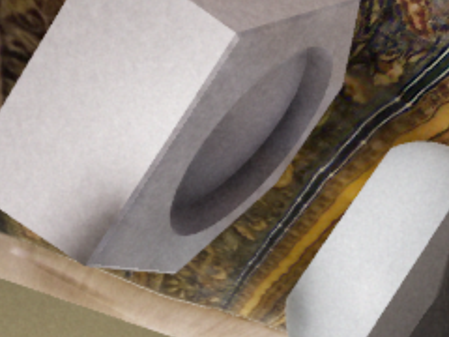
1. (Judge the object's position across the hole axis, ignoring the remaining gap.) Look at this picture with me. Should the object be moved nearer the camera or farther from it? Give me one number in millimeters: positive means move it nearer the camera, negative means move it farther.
-7.9 mm
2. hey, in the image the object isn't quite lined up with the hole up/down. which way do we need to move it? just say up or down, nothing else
up
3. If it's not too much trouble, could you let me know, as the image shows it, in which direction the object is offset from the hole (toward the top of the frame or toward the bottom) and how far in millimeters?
Toward the bottom of the frame, 5.5 mm
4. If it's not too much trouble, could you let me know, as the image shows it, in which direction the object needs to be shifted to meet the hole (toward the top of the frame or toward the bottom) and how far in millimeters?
Toward the top of the frame, 5.5 mm
